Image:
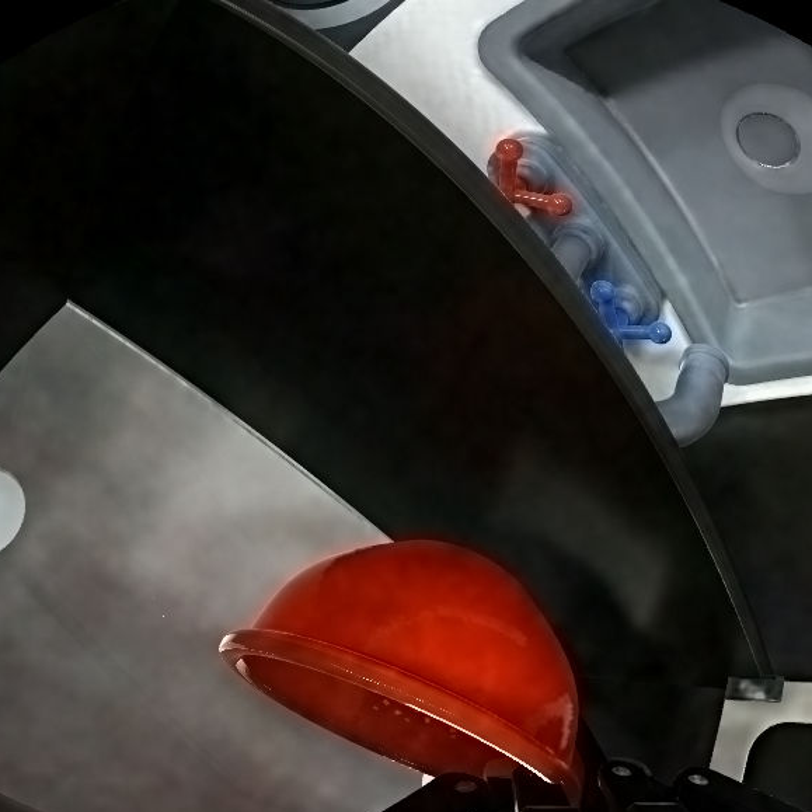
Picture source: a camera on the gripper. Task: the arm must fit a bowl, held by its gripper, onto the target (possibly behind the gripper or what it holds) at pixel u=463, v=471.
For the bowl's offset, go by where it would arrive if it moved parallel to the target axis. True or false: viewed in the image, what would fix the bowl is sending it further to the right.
False

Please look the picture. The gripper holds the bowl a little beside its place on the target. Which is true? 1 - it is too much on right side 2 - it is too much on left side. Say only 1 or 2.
1

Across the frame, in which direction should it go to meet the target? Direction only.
left

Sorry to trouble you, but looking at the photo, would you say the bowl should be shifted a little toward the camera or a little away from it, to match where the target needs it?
toward
